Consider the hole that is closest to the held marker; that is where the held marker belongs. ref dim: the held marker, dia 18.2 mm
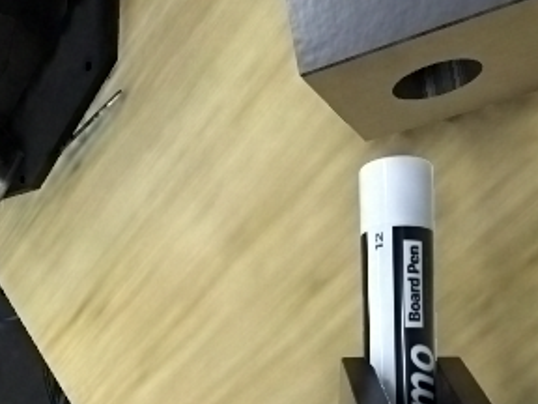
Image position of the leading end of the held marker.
(395, 168)
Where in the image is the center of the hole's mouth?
(436, 80)
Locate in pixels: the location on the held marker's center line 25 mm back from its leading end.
(397, 267)
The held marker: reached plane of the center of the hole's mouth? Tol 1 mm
No
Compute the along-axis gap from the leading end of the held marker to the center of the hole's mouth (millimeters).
20.7 mm
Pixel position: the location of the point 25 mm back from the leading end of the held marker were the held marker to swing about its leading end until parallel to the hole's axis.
(413, 267)
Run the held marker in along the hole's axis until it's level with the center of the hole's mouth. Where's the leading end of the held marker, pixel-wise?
(381, 87)
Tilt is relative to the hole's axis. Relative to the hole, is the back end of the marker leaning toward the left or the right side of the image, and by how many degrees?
Toward the left side, 8 degrees
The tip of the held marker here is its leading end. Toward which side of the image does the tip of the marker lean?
Right
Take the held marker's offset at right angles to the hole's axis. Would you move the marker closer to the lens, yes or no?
No
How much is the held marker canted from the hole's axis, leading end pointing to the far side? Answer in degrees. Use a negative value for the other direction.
7
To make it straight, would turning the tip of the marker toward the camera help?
Yes
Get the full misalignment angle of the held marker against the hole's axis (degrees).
11°
